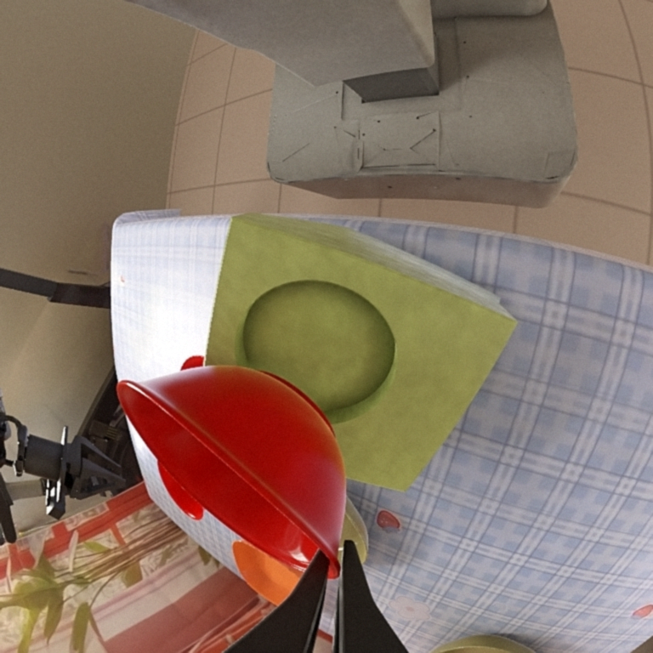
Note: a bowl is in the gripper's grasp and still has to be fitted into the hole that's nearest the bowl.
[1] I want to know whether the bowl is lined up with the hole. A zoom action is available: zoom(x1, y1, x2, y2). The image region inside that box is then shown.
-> zoom(110, 200, 460, 550)
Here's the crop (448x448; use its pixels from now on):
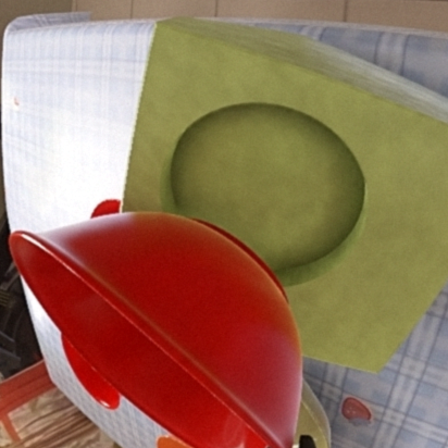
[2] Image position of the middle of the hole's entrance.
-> (260, 206)
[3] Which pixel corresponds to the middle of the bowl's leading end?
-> (222, 279)
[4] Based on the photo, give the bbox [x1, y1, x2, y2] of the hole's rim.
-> [159, 103, 367, 287]
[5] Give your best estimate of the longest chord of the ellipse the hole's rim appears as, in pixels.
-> 210 px
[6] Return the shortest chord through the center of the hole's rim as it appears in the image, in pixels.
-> 182 px
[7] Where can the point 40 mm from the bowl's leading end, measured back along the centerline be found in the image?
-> (149, 361)
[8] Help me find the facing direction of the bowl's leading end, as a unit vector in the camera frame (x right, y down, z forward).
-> [0.51, -0.50, 0.70]
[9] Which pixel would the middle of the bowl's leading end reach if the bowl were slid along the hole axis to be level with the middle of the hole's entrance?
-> (234, 244)
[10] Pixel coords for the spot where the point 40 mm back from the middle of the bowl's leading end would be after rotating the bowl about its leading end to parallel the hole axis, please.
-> (192, 366)
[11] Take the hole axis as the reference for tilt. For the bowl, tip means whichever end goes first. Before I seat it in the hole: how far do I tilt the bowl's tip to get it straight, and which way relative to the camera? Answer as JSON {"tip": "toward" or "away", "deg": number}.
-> {"tip": "away", "deg": 18}
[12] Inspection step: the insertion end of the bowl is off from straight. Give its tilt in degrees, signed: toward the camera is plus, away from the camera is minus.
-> 18°
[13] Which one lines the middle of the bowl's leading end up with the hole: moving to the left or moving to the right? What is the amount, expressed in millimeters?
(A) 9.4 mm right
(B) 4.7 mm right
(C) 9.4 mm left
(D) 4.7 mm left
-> B
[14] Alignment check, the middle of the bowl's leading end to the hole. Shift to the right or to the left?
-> Right
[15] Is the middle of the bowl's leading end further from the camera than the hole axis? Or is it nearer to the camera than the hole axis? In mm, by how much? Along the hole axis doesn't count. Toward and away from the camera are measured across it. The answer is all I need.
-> Further, 20.7 mm
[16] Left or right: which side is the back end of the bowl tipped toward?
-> Left
